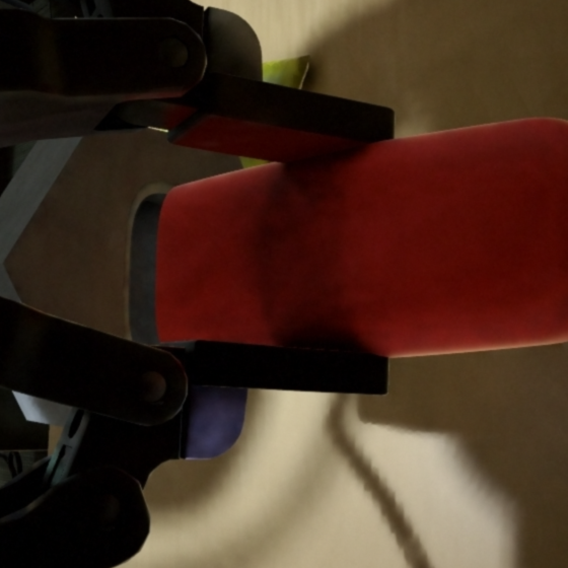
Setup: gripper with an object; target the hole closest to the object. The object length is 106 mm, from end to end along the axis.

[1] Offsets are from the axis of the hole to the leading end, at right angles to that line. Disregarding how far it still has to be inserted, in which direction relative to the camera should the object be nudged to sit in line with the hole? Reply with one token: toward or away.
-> away
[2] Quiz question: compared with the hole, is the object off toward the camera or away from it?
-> Toward it
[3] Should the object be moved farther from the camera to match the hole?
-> Yes
